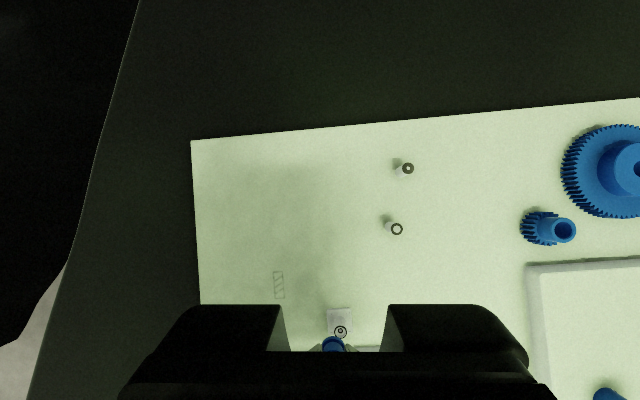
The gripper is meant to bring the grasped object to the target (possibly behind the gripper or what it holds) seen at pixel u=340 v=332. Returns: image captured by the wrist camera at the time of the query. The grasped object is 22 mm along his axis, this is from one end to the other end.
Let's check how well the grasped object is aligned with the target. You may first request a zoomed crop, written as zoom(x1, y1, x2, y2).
zoom(280, 290, 380, 390)
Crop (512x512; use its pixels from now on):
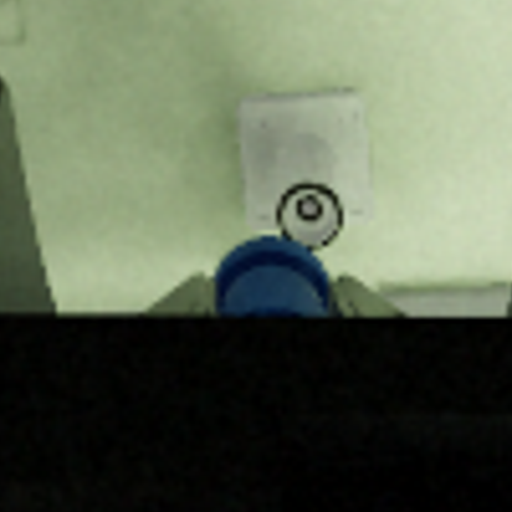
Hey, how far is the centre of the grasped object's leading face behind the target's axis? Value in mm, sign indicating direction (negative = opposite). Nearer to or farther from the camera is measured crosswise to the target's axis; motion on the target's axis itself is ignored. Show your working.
Leading end at (271, 298), target at (310, 217)
Gap along the axis ≈ 12.4 mm
Pushed straight on, it lands at (270, 243)
Its miss has a component of 24.7 px away from the viewer
Scale that way ≈ 8.06 px/mm
Offset = 24.7 / 8.06 = 3.1 mm
=> 3.1
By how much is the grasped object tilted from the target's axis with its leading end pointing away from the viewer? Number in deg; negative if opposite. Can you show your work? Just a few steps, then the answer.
Leading end at (271, 298)
10 mm back along its center line: (272, 348)
If it were straight, that would be at (272, 350)
The difference has a component of 2.7 px toward the viewer
At about 9.4 px/mm, that's 2.7 / 9.4 = 0.3 mm
Its tail end leans asin(0.3 / 10) = 2° that way, so its leading end points away from the viewer
=> 2
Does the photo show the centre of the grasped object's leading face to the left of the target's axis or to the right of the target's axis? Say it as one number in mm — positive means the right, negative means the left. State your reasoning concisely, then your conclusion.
Leading end at (271, 298), target at (310, 217)
Gap along the axis ≈ 12.4 mm
Pushed straight on, it lands at (270, 243)
Its miss has a component of 40.2 px to the left
Scale that way ≈ 7.92 px/mm
Offset = 40.2 / 7.92 = 5.1 mm
=> -5.1
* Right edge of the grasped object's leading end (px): (335, 297)
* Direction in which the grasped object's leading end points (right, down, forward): [0.04, 0.06, 1.00]
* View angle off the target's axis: 26°
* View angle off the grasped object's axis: 27°
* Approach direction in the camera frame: [0.05, 0.03, 1.00]
